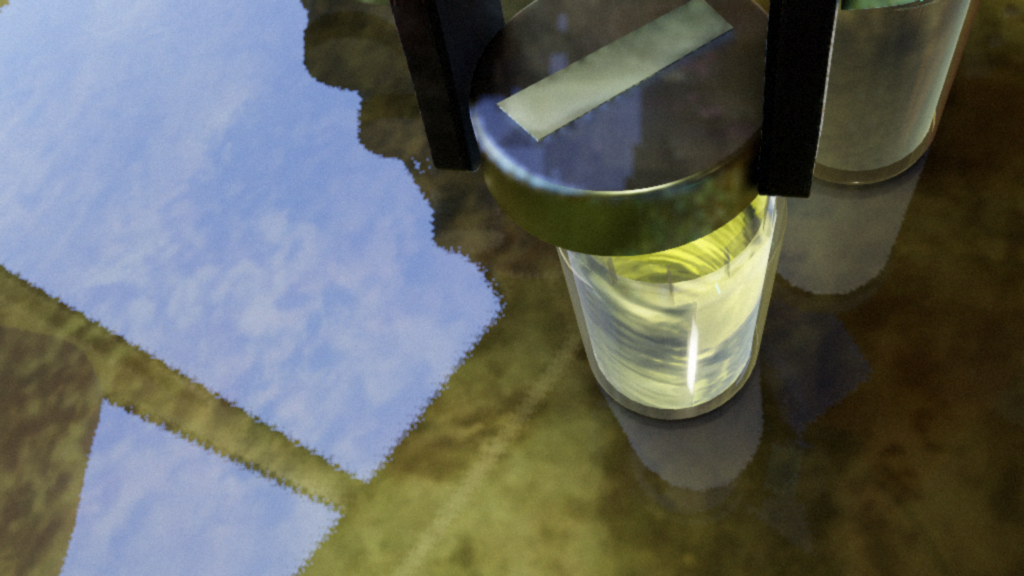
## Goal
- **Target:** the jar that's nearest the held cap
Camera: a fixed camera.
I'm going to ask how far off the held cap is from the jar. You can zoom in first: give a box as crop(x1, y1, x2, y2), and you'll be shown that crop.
crop(380, 0, 840, 460)
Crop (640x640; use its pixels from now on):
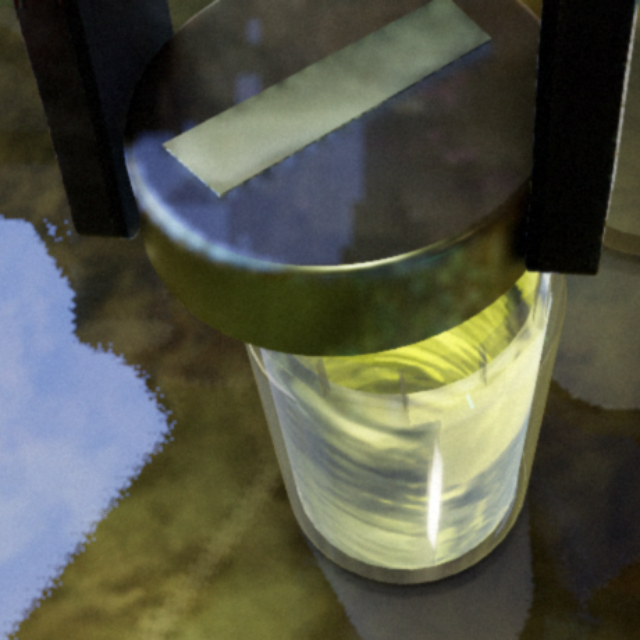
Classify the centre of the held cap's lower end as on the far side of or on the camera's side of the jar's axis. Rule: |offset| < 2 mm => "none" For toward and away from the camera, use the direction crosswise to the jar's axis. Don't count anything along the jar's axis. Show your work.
Leading end at [343, 186], jar at [392, 235]
Gap along the axis ≈ 16.6 mm
Pushed straight on, it lands at [358, 266]
Its miss has a component of 25.1 px towards the camera
Scale that way ≈ 6.88 px/mm
Offset = 25.1 / 6.88 = 3.6 mm
Answer: camera's side
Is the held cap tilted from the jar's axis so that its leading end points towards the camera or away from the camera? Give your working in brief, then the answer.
If it were straight, the held cap would be seen about 36° from end-on
It's seen about 42° from end-on
Its back end leans 42 - 36 = 6° away from the camera, so its leading end points towards the camera
Answer: towards
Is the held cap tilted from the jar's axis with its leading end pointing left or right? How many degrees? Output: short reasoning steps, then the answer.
Leading end at [343, 186]
10 mm back along its center line: [335, 120]
If it were straight, that would be at [333, 129]
The difference has a component of 3.6 px right
At about 9.88 px/mm, that's 3.6 / 9.88 = 0.4 mm
Its back end leans asin(0.4 / 10) = 2° that way, so its leading end points left
Answer: 2 degrees left
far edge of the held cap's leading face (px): [323, 46]
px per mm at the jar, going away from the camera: 6.8
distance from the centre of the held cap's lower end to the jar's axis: 5.9 mm
